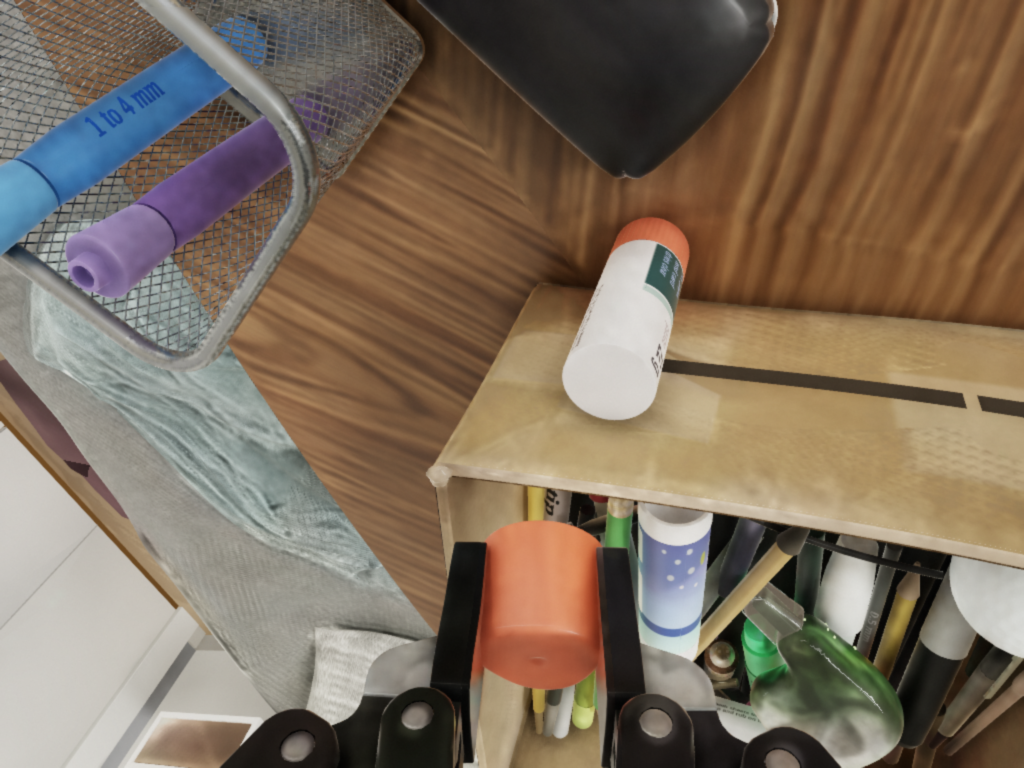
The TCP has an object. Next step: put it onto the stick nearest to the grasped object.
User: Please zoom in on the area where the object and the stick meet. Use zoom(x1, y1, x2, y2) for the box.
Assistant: zoom(350, 230, 800, 680)
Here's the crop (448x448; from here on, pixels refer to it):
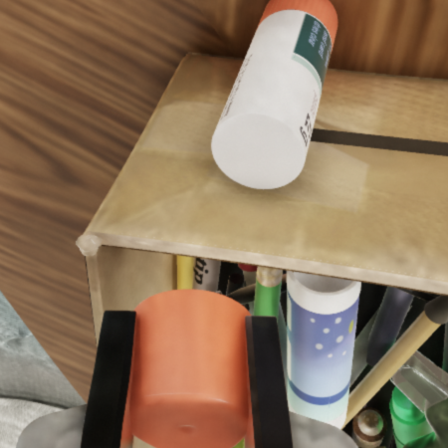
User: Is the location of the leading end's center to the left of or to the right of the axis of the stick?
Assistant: Left
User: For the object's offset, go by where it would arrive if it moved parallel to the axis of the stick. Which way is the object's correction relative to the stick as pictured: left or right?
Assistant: Right
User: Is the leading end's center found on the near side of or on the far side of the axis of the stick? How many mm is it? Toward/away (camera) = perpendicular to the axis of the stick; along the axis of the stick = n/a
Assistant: 6.8 mm to the far side
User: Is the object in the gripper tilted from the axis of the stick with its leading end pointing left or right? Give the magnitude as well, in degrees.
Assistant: 14° left
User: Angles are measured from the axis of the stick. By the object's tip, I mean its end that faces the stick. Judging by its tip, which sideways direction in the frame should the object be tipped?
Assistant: Right
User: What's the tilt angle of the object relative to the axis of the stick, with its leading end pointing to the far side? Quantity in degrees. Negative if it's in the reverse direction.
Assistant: -4
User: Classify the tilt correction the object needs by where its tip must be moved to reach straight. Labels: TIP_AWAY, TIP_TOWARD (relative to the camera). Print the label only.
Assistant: TIP_AWAY
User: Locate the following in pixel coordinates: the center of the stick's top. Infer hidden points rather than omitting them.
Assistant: (257, 152)
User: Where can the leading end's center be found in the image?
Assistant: (192, 324)
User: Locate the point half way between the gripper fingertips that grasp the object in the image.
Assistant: (190, 345)
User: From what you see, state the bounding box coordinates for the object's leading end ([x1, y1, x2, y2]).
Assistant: [130, 288, 254, 357]
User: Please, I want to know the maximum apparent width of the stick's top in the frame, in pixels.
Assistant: 95
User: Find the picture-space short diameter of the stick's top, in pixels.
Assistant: 74
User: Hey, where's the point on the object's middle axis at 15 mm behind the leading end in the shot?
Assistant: (189, 386)
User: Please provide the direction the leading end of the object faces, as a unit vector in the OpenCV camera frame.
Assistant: [0.07, -0.70, 0.71]
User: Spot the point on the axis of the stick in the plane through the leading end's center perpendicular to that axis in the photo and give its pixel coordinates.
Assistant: (206, 309)
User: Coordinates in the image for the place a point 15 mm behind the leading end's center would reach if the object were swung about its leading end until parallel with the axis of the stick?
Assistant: (173, 379)
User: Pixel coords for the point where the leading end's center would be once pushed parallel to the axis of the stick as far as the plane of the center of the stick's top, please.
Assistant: (245, 168)
